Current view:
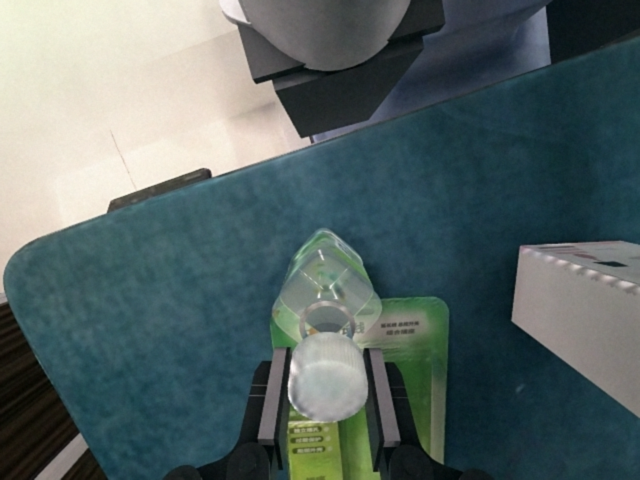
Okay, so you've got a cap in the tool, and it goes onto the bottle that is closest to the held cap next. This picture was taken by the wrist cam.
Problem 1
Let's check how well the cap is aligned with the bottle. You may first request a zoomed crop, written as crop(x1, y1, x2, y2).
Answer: crop(250, 260, 420, 430)
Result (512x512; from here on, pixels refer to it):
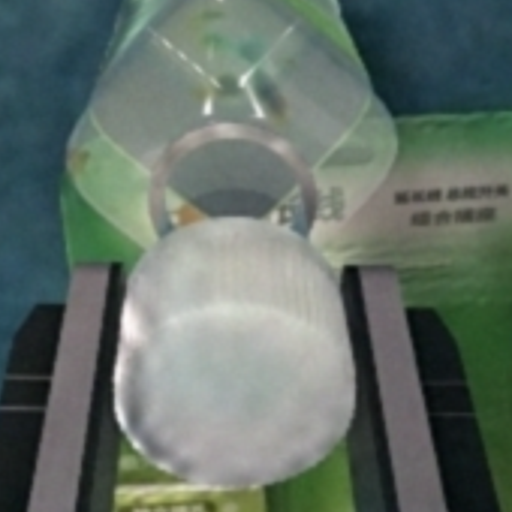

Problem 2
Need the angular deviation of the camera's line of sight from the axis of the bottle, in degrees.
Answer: 28°

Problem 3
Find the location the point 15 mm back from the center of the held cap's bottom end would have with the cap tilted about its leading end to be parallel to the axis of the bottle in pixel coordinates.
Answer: [234, 374]

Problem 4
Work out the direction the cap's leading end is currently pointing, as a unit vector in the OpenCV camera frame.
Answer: [0.01, -0.35, 0.94]

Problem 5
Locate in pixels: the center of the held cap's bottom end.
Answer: [232, 305]

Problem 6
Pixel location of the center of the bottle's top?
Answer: [232, 203]

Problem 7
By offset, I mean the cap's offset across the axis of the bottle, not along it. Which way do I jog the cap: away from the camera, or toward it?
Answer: away

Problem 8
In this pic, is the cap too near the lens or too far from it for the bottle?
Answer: Too near

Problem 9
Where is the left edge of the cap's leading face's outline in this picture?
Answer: [124, 307]

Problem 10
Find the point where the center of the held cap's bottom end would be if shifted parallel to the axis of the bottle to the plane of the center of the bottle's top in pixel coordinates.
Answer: [230, 187]

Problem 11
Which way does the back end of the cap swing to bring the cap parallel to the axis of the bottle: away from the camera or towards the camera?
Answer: Towards

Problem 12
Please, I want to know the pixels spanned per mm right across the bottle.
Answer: 5.3

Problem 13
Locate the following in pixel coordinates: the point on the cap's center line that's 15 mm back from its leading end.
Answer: [234, 389]
